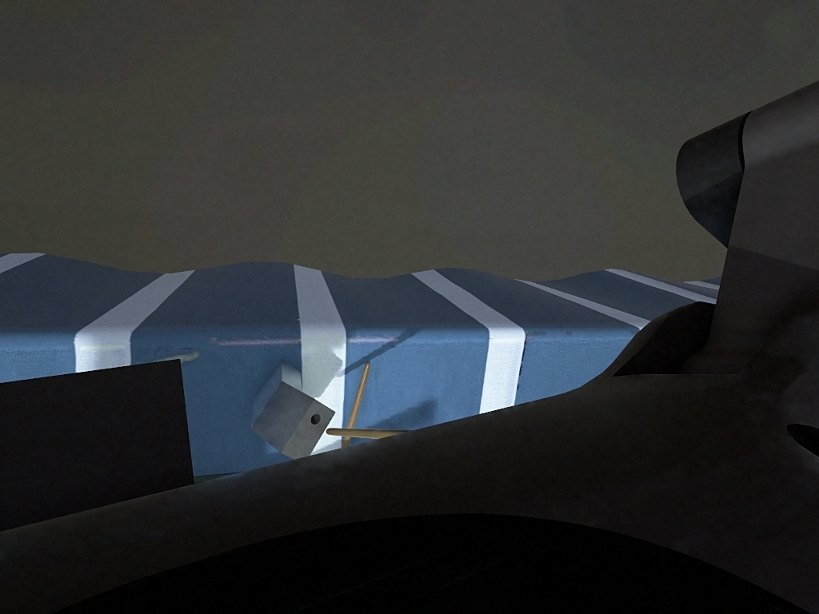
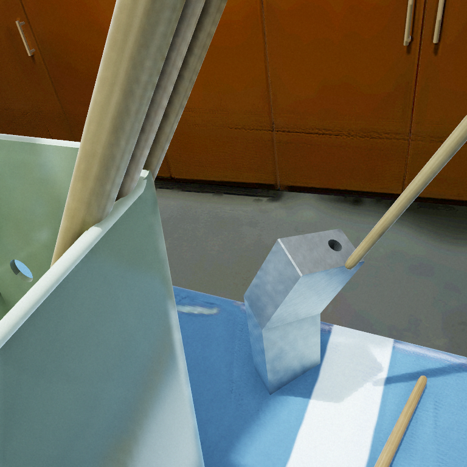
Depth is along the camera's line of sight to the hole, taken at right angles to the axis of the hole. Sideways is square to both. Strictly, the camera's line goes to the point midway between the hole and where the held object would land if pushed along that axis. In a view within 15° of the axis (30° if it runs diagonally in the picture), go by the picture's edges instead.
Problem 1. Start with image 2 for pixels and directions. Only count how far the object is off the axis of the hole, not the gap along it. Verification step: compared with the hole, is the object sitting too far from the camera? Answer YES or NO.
NO
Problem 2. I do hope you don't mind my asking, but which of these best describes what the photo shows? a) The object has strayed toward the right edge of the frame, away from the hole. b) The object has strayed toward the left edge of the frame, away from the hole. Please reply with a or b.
a
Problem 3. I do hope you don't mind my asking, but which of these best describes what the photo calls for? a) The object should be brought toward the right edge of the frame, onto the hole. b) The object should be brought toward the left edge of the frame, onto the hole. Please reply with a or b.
b
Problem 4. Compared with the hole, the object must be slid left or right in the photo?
Left
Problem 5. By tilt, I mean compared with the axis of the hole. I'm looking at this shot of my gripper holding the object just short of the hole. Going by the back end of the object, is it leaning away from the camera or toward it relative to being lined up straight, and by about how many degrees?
Away from the camera, 17°
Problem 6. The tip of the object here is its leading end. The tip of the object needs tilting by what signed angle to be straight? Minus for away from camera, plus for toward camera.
-17°
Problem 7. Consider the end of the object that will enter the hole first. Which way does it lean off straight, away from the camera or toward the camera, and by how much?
Toward the camera, 17°
